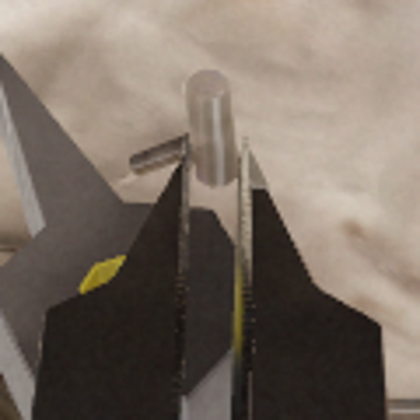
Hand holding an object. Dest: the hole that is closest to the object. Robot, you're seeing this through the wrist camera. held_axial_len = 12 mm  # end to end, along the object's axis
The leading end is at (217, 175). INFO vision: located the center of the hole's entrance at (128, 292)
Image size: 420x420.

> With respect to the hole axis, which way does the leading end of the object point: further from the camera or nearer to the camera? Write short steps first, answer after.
If it were straight, the object would be seen about 44° from end-on
It's seen about 48° from end-on
Its rear end leans 48 - 44 = 4° further from the camera, so its leading end points nearer to the camera
=> Nearer

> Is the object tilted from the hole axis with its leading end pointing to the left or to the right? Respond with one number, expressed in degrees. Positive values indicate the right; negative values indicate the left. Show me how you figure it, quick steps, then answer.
Leading end at (217, 175)
10 mm back along its center line: (208, 99)
If it were straight, that would be at (219, 103)
The difference has a component of 11.2 px to the left
At about 10.36 px/mm, that's 11.2 / 10.36 = 1.1 mm
Its rear end leans asin(1.1 / 10) = 6° that way, so its leading end points to the right
=> 6

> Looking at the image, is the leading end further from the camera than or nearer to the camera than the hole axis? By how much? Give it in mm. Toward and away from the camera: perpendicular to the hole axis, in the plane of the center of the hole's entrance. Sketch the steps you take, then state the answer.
Leading end at (217, 175), hole at (128, 292)
Gap along the axis ≈ 13.2 mm
Pushed straight in, it lands at (215, 263)
Its miss has a component of 29.0 px further from the camera
Scale that way ≈ 7.22 px/mm
Offset = 29.0 / 7.22 = 4.0 mm
=> 4.0 mm further
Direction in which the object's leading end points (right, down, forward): [0.08, 0.73, 0.67]
